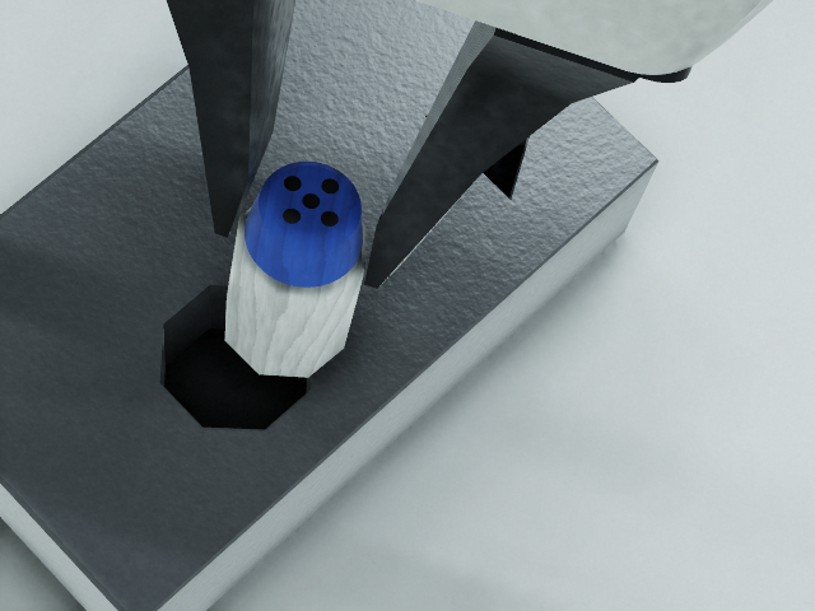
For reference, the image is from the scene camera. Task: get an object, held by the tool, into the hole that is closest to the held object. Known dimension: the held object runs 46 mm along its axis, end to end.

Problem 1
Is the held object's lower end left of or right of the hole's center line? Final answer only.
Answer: Right

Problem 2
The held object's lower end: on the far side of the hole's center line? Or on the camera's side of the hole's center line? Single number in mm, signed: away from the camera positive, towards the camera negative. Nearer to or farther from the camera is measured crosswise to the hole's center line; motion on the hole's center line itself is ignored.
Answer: 6

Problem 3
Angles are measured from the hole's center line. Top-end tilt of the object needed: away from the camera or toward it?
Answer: The top end needs tilting 8° toward the camera.

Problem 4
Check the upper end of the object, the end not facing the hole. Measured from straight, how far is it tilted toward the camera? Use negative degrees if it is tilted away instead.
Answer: -8°
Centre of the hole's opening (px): [237, 356]
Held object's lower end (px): [284, 326]
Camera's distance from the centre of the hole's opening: 40.9 cm
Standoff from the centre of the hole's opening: 2 mm
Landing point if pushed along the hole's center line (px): [284, 329]
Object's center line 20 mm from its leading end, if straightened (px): [288, 288]
